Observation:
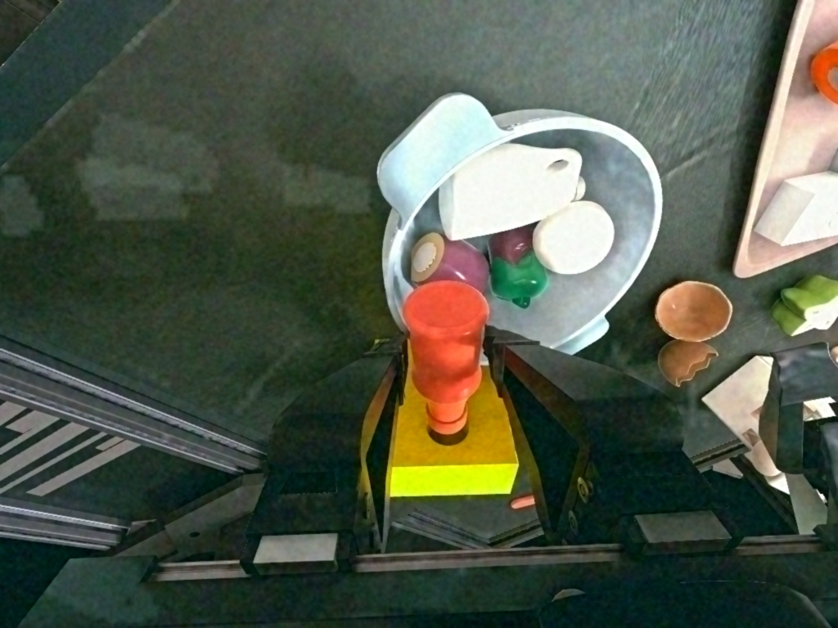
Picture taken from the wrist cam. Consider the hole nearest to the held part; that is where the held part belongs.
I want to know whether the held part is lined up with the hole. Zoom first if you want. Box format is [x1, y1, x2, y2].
[350, 270, 560, 480]
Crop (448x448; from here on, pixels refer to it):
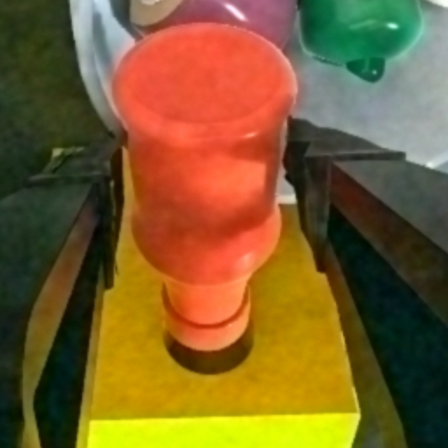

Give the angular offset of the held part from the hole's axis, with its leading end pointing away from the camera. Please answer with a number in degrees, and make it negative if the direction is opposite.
-1

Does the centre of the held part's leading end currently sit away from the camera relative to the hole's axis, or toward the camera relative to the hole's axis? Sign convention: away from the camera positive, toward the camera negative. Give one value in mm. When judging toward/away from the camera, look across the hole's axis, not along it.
-1.9
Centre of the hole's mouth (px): [208, 330]
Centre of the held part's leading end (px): [205, 314]
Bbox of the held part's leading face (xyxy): [163, 278, 248, 353]
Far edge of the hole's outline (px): [208, 290]
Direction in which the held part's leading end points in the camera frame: [0.06, 0.75, 0.66]
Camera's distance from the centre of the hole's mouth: 19.4 cm
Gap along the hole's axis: 10.8 mm
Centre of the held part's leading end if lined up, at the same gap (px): [208, 307]
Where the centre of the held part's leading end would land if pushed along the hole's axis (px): [206, 337]
